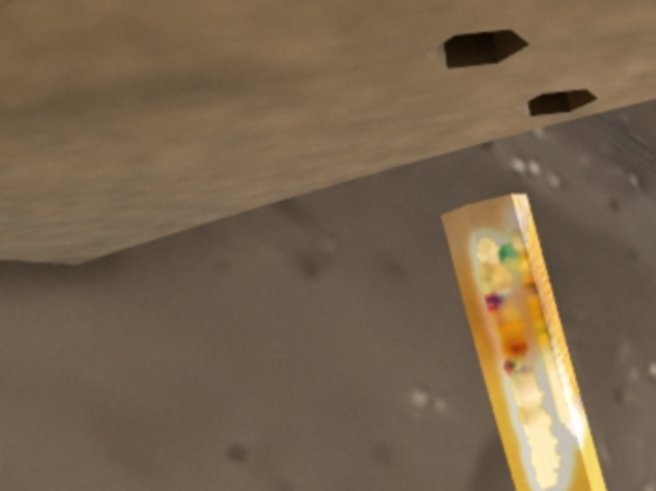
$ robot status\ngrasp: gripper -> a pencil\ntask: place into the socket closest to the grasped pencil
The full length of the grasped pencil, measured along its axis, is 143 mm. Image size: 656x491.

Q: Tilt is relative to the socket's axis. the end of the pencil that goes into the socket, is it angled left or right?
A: left
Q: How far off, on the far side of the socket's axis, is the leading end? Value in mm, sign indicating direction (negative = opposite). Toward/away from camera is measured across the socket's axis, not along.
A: 1
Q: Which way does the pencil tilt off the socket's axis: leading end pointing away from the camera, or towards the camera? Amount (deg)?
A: towards, 5°
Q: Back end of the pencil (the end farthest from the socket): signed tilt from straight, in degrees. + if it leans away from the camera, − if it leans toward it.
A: 5°
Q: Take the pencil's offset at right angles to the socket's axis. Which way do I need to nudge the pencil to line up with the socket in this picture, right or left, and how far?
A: Right, 2 mm
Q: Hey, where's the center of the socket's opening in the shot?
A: (477,49)
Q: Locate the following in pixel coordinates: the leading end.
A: (484,204)
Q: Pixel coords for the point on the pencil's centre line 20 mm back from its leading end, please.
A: (540,415)
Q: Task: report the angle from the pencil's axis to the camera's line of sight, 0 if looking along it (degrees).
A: 84°
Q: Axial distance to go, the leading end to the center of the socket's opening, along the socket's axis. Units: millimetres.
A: 15 mm
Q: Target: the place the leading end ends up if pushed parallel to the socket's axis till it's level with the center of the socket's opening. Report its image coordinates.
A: (461,55)
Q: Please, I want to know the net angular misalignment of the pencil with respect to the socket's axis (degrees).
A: 7°
